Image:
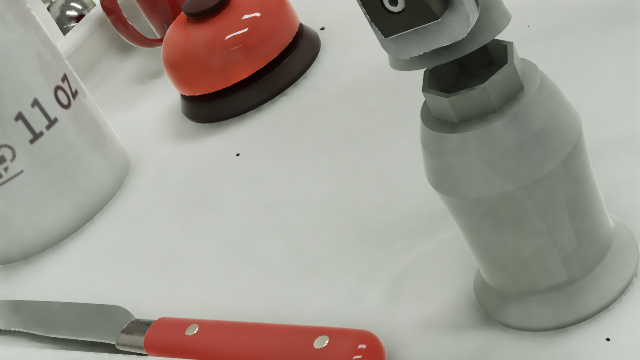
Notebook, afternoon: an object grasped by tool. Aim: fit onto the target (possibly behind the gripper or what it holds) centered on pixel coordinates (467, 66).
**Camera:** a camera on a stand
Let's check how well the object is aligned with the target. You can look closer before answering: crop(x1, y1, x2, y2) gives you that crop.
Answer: crop(340, 0, 570, 230)
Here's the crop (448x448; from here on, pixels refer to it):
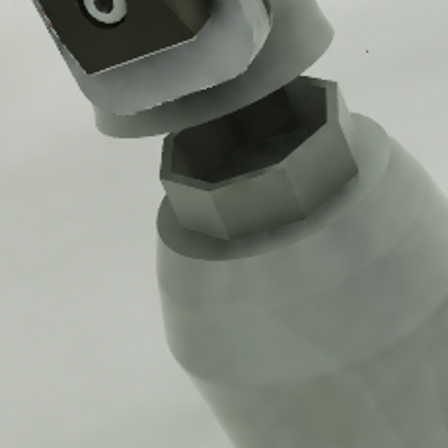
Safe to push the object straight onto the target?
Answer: No. Tilt the object's top 9° toward the camera, pivoting on its bottom. Shift the object 1.3 mm right. Then guide it straight on.
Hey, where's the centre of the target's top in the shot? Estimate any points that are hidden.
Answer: [247, 130]
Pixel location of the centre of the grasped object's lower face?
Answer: [212, 75]
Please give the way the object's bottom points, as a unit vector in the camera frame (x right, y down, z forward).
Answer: [0.40, 0.83, 0.38]
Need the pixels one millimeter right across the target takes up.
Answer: 8.5
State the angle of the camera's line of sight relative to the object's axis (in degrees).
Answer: 72
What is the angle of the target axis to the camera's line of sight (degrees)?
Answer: 62
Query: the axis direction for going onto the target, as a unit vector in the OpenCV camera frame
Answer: [0.43, 0.75, 0.51]
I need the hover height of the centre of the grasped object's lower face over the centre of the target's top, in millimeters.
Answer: 8.1
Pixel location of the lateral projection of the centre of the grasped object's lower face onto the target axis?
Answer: [223, 74]
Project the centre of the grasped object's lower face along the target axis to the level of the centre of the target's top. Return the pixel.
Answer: [236, 131]
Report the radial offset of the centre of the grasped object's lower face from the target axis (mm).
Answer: 1.5
